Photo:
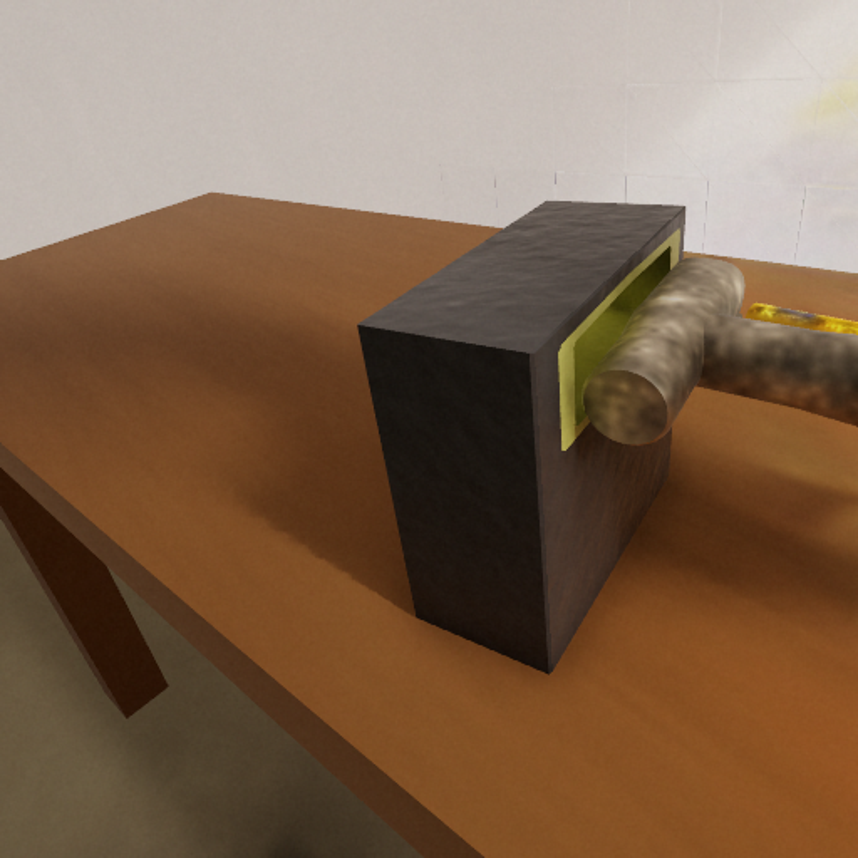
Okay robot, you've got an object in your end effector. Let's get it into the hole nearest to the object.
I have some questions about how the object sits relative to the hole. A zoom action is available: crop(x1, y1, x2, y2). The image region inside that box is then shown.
crop(438, 140, 858, 560)
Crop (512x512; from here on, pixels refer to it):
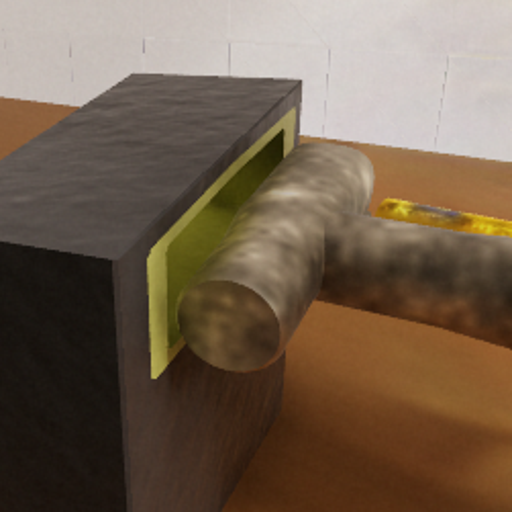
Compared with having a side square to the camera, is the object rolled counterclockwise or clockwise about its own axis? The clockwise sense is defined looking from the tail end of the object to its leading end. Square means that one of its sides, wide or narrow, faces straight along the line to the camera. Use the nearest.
counterclockwise
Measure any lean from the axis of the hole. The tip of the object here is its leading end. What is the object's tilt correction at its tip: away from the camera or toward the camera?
The tip needs 3° away from the camera.
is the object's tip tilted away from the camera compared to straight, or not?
no
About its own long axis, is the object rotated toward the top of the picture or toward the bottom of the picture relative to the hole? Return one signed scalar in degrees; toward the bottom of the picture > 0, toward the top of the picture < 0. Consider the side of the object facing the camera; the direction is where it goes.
1
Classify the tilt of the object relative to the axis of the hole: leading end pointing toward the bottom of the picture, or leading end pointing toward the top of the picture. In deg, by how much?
up, 3°
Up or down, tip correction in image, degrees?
Down 3°
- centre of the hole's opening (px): (231, 228)
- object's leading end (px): (229, 236)
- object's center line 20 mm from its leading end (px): (332, 257)
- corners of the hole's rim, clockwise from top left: (285, 122), (280, 217), (168, 355), (165, 244)
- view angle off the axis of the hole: 72°
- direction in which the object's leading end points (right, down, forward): [-0.84, -0.26, 0.48]
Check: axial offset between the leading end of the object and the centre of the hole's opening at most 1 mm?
yes
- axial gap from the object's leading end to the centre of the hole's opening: 0.7 mm
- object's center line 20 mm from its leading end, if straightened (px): (332, 251)
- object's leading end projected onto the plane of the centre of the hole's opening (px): (226, 236)
